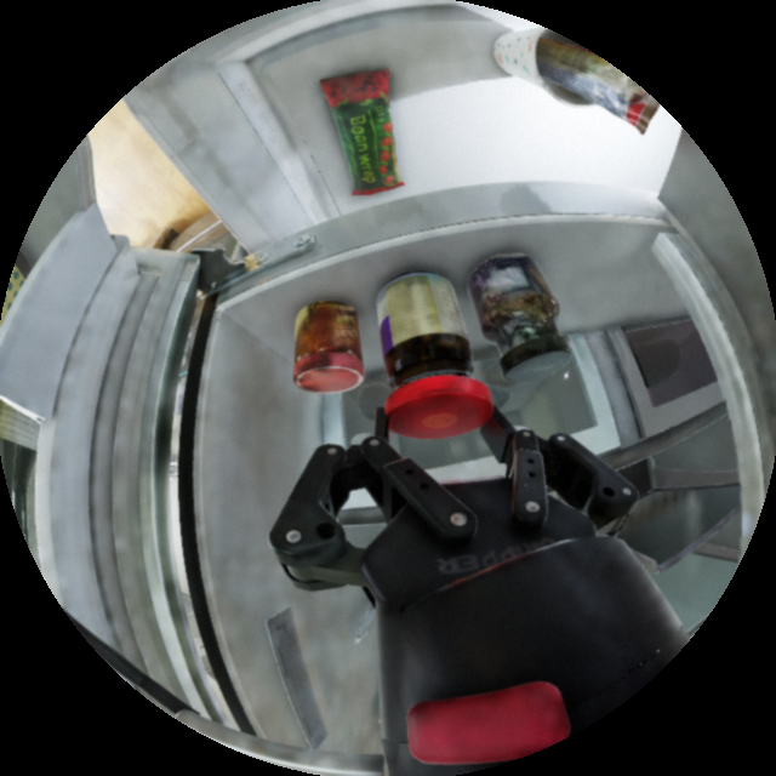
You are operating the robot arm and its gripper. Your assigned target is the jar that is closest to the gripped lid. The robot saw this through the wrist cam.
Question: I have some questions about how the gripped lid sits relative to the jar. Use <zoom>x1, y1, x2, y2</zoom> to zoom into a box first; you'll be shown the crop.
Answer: <zoom>310, 300, 480, 470</zoom>
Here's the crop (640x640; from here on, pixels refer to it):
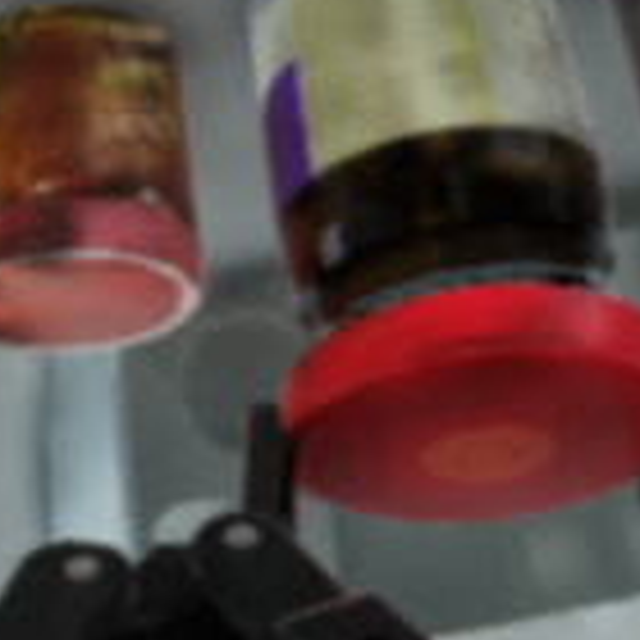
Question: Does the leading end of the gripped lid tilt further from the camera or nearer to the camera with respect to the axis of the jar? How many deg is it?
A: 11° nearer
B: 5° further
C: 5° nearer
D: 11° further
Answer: D
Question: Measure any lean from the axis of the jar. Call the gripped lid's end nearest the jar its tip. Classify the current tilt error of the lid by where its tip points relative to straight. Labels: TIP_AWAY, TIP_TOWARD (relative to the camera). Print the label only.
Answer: TIP_AWAY
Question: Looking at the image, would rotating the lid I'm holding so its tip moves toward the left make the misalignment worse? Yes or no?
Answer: No
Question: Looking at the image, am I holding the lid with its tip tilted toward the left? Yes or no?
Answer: No
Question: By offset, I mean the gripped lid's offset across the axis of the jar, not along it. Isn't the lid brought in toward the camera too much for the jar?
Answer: Yes
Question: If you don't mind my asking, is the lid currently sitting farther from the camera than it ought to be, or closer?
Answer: closer
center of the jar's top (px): [464, 326]
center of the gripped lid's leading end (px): [482, 392]
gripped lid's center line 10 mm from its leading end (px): [488, 449]
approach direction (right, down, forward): [-0.12, -0.93, 0.36]
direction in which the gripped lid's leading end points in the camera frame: [-0.01, -0.86, 0.51]
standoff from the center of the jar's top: 23.0 mm
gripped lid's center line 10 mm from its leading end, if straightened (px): [493, 452]
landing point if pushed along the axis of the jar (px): [456, 262]
